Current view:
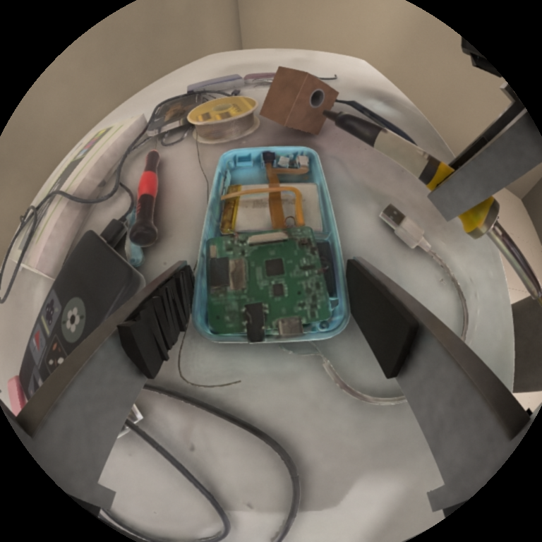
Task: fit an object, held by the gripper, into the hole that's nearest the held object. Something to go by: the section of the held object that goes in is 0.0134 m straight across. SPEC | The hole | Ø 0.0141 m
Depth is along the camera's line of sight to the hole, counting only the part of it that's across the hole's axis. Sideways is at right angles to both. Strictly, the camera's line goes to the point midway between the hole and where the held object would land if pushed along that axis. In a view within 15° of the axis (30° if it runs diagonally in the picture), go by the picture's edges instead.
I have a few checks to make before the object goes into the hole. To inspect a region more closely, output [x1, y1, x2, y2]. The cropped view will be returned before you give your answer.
[290, 50, 390, 150]
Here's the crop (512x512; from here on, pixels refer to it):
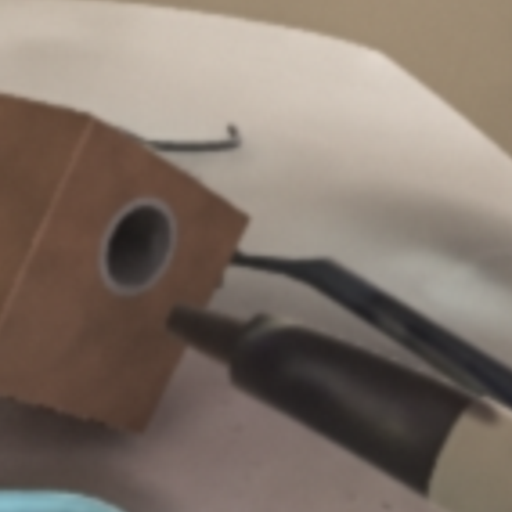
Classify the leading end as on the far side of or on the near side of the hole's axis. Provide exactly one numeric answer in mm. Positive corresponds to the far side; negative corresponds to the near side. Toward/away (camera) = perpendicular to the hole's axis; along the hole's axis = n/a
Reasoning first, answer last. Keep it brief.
Leading end at [177, 320], hole at [139, 247]
Gap along the axis ≈ 10.6 mm
Pushed straight in, it lands at [123, 296]
Its miss has a component of 5.1 px to the far side
Scale that way ≈ 4.16 px/mm
Offset = 5.1 / 4.16 = 1.2 mm
=> 1.2
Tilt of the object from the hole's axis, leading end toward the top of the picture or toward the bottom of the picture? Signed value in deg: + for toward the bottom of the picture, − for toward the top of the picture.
3
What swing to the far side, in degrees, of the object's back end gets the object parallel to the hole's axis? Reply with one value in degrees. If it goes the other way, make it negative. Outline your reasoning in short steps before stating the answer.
Leading end at [177, 320]
30 mm back along its center line: [361, 400]
If it were straight, that would be at [348, 406]
The difference has a component of 9.5 px to the far side
At about 3.21 px/mm, that's 9.5 / 3.21 = 3.0 mm
Its back end leans asin(3.0 / 30) = 6° that way, so its leading end points to the near side
=> -6
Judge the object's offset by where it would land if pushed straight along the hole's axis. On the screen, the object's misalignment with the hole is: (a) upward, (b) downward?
(b) downward
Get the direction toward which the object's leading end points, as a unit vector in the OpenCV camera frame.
[-0.71, -0.63, 0.31]
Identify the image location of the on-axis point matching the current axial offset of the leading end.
[195, 269]
